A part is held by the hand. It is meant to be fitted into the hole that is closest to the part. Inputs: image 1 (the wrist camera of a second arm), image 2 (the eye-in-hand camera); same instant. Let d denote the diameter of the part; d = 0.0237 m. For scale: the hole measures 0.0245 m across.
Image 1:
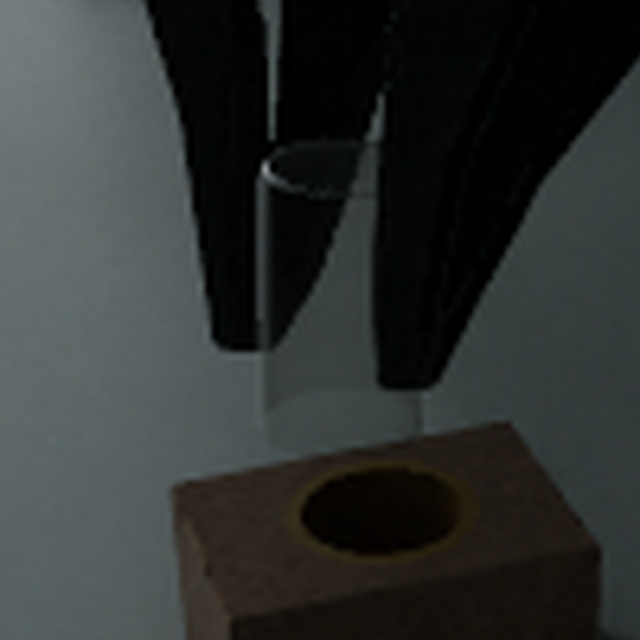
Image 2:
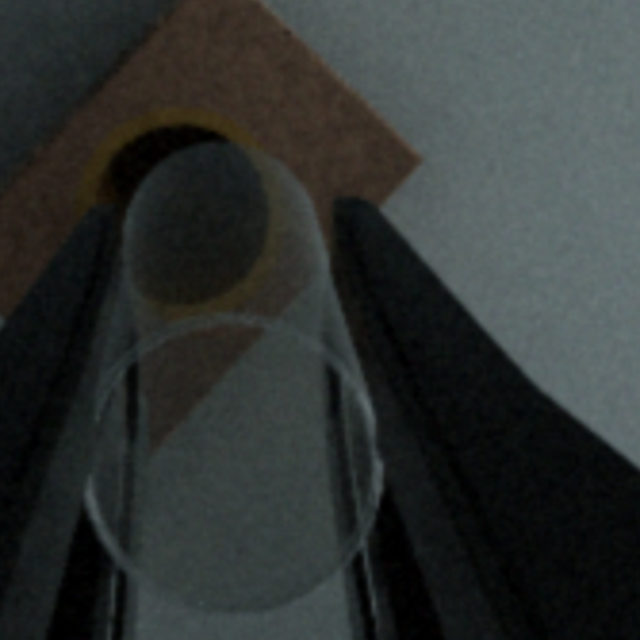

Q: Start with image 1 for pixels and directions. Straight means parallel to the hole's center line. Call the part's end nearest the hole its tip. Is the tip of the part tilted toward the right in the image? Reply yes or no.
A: no
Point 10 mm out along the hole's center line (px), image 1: [380, 453]
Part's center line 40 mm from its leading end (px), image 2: [230, 463]
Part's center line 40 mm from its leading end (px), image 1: [343, 167]
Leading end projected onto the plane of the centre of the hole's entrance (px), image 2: [218, 201]
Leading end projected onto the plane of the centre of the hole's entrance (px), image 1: [345, 508]
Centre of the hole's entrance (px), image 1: [381, 510]
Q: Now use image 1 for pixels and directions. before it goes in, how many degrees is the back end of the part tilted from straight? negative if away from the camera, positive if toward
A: -3°
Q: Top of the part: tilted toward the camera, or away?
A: Away
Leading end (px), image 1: [341, 424]
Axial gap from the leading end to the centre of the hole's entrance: 14.5 mm
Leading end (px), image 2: [221, 239]
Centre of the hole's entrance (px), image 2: [180, 214]
